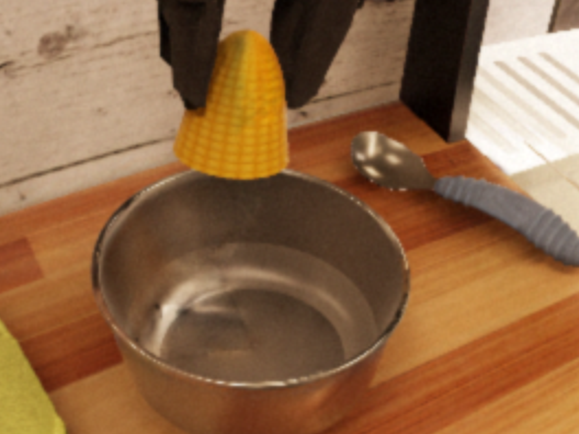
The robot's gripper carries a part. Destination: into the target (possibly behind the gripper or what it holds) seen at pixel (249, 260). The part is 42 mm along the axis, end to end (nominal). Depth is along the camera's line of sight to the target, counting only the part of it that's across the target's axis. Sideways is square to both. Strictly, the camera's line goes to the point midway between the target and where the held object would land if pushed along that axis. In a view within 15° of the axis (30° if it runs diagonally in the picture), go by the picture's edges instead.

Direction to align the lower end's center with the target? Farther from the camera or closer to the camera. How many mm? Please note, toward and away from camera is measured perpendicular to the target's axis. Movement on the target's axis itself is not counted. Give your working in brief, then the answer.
Lower end at [230, 152], target at [249, 260]
Gap along the axis ≈ 37.3 mm
Pushed straight in, it lands at [230, 242]
Its miss has a component of 17.8 px farther from the camera
Scale that way ≈ 1.84 px/mm
Offset = 17.8 / 1.84 = 9.7 mm
Answer: 9.7 mm closer
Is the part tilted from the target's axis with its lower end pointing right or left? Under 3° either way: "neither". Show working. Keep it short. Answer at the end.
Lower end at [230, 152]
30 mm back along its center line: [243, 65]
If it were straight, that would be at [234, 72]
The difference has a component of 8.9 px right
At about 2.99 px/mm, that's 8.9 / 2.99 = 3.0 mm
Its top leans asin(3.0 / 30) = 6° that way, so its lower end points left
Answer: left
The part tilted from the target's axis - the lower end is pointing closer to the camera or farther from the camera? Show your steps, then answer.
If it were straight, the part would be seen about 56° from end-on
It's seen about 67° from end-on
Its top leans 67 - 56 = 11° farther from the camera, so its lower end points closer to the camera
Answer: closer
